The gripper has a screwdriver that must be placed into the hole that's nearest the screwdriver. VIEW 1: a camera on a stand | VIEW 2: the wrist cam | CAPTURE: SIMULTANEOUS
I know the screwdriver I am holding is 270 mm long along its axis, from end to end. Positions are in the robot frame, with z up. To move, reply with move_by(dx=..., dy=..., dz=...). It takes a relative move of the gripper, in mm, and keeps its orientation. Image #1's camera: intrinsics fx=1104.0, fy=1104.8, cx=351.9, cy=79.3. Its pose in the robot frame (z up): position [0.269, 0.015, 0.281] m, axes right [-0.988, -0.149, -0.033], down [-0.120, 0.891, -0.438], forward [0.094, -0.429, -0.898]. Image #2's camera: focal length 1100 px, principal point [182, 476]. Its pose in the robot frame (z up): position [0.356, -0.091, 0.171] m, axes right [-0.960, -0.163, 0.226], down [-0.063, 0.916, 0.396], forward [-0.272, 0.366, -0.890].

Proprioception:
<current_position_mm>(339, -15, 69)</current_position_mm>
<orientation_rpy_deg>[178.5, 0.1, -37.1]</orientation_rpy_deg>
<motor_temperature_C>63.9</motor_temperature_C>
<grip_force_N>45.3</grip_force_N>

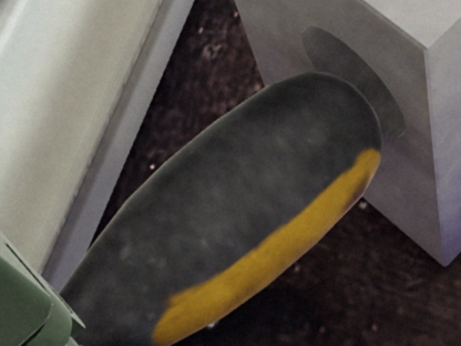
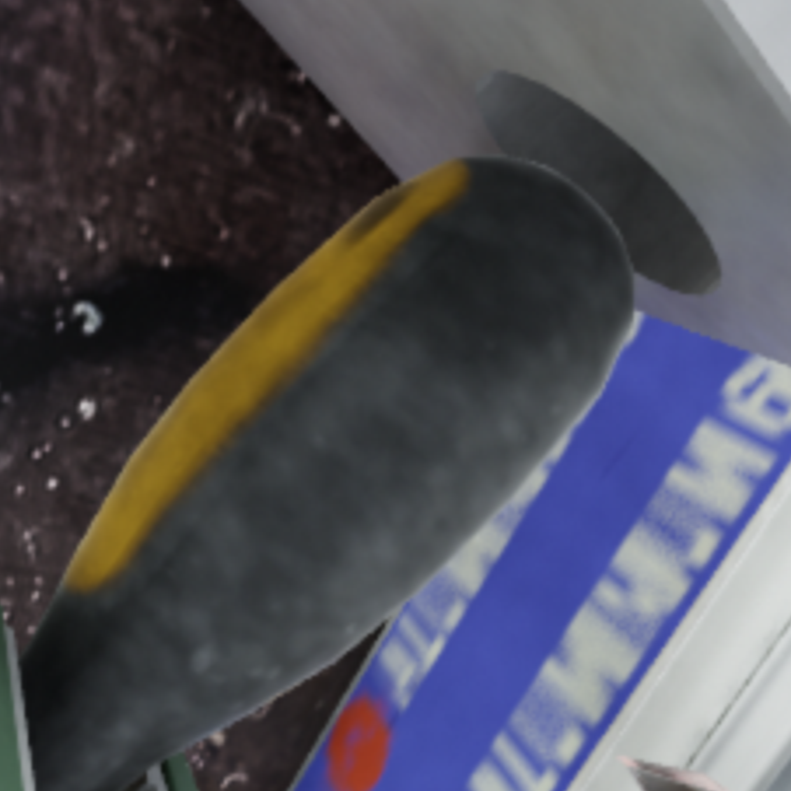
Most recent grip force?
45.3 N

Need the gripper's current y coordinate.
-15

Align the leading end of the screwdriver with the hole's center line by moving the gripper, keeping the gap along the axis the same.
move_by(dx=2, dy=-2, dz=5)

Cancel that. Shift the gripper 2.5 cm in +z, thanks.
move_by(dx=0, dy=0, dz=25)
